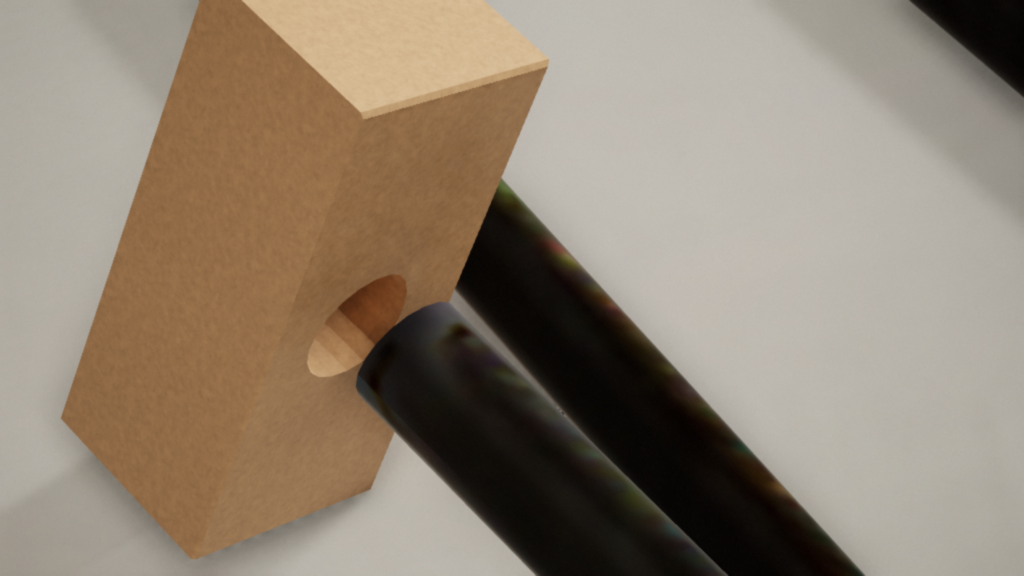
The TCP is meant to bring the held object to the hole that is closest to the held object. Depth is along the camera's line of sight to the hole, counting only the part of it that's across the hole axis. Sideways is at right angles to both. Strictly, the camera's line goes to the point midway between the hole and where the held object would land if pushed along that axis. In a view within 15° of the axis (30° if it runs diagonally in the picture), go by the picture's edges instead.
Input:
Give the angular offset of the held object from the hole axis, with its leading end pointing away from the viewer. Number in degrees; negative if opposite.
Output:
1
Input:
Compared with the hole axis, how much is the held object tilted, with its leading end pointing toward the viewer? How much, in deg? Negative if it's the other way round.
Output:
-1
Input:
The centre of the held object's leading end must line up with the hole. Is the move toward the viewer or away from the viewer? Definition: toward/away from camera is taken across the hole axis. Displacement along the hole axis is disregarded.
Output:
away
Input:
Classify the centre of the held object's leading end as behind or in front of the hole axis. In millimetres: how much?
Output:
in front, 1.7 mm
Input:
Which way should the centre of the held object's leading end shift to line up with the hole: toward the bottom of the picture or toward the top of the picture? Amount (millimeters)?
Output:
down, 2.3 mm
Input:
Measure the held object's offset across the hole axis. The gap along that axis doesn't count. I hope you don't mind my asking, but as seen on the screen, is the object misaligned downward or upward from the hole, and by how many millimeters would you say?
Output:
Upward, 2.3 mm
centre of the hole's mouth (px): [358, 325]
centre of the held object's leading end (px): [405, 350]
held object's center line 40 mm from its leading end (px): [585, 529]
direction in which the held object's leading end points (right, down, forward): [-0.64, -0.62, 0.45]
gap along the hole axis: 9.2 mm
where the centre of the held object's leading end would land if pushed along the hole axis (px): [365, 310]
